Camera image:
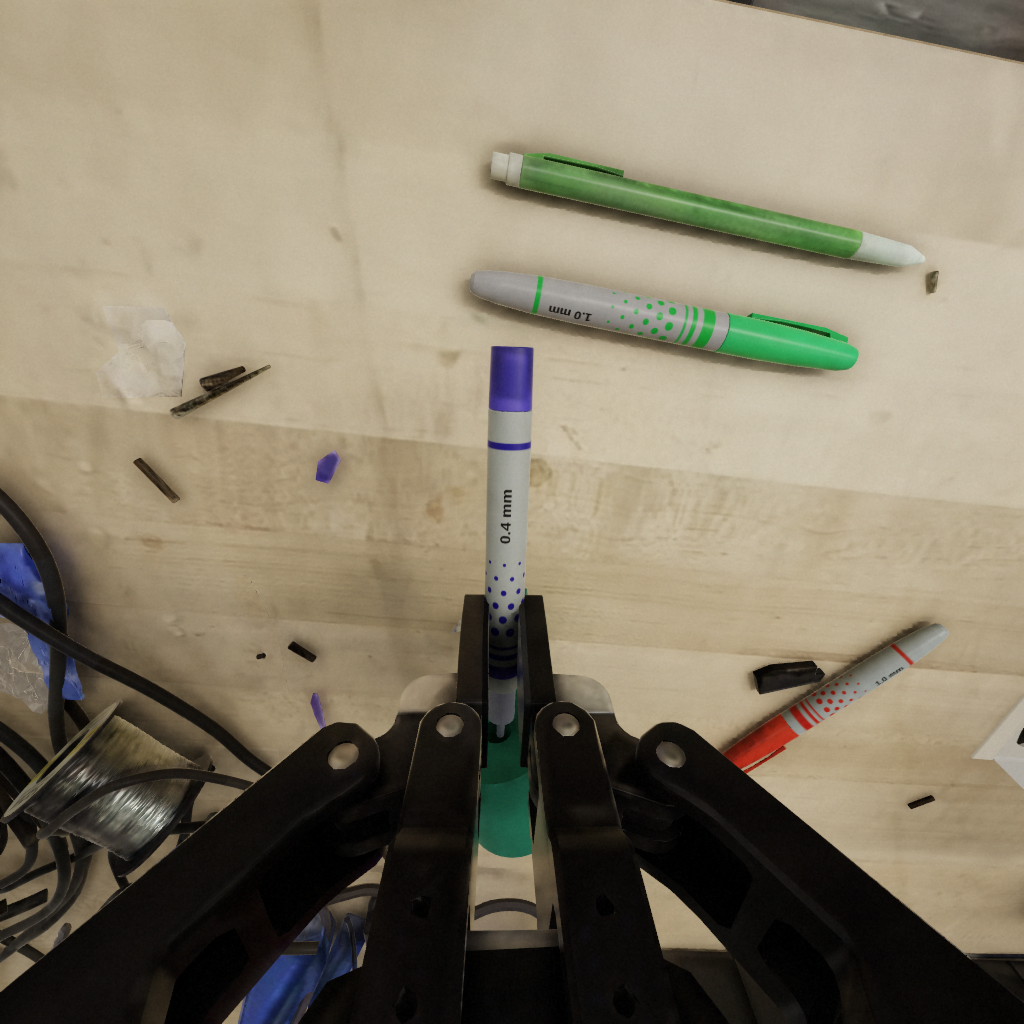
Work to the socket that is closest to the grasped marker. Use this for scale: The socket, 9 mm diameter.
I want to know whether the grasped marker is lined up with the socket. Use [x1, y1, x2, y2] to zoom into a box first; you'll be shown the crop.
[450, 620, 600, 770]
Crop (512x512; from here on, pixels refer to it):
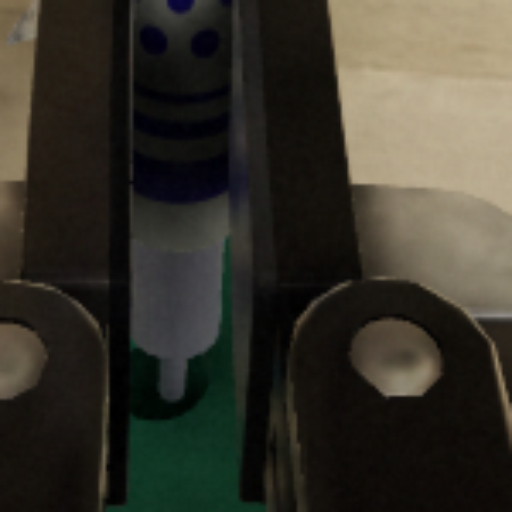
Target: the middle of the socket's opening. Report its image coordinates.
(163, 377)
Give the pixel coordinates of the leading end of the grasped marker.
(171, 398)
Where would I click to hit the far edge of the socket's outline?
(153, 338)
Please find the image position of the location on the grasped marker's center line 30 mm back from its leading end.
(180, 116)
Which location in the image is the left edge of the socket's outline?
(115, 393)
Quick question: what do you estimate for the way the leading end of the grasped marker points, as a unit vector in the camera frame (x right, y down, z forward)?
[-0.03, 0.94, 0.33]
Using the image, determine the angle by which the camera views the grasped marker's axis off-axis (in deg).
45 deg
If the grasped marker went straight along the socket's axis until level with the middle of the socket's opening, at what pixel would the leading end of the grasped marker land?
(173, 404)
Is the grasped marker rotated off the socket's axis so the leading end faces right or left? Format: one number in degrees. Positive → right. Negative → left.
-13
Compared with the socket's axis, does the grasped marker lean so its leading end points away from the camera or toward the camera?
toward
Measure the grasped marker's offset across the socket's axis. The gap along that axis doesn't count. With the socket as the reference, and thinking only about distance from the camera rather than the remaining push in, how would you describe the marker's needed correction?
Further from the camera
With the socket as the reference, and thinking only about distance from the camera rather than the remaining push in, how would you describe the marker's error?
Closer to the camera than the target
